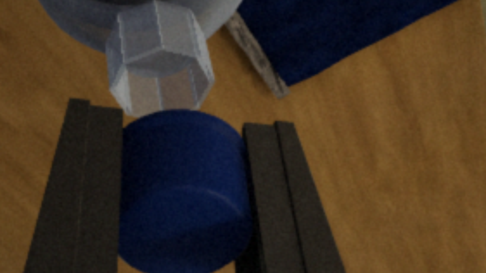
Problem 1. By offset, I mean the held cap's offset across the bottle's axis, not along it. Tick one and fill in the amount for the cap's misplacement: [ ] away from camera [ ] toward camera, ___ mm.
Toward camera, 2.2 mm
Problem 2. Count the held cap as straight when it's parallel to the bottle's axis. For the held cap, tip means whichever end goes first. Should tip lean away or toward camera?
toward
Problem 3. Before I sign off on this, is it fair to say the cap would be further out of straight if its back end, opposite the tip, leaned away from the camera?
No
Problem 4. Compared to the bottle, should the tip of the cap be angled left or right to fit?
Left.
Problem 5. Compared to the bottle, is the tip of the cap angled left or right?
Right.
